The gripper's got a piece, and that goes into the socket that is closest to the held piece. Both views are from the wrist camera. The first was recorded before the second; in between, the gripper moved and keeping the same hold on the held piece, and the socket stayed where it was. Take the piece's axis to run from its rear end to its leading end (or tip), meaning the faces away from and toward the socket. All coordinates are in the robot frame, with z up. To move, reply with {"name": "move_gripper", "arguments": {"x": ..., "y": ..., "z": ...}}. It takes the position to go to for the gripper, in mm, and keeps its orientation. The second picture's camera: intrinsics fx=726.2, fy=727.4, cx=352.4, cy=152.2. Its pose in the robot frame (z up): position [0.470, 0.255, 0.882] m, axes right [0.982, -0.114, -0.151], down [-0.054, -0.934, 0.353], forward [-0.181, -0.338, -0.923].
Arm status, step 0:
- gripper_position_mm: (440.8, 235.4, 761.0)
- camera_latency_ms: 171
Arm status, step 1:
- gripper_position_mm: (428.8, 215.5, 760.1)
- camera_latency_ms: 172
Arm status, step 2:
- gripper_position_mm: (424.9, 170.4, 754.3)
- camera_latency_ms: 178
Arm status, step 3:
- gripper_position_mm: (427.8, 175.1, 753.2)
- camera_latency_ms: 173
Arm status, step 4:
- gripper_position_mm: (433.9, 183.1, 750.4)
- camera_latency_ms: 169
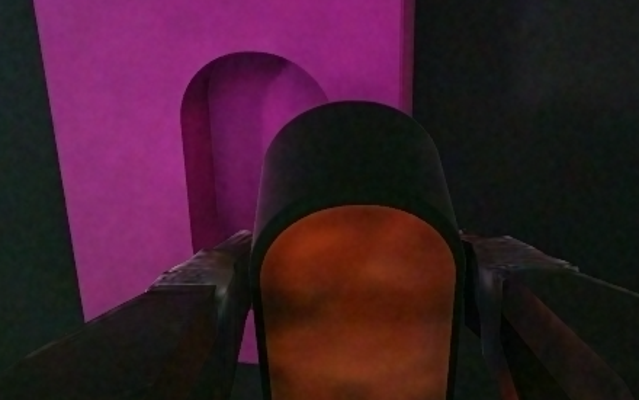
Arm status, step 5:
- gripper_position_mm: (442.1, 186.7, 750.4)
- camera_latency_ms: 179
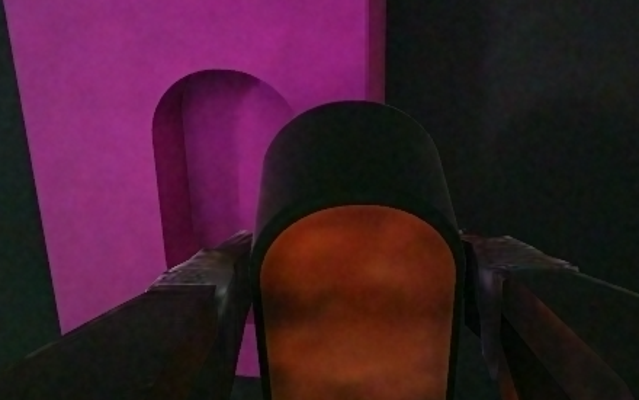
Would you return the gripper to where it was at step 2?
{"name": "move_gripper", "arguments": {"x": 424.9, "y": 170.4, "z": 754.3}}
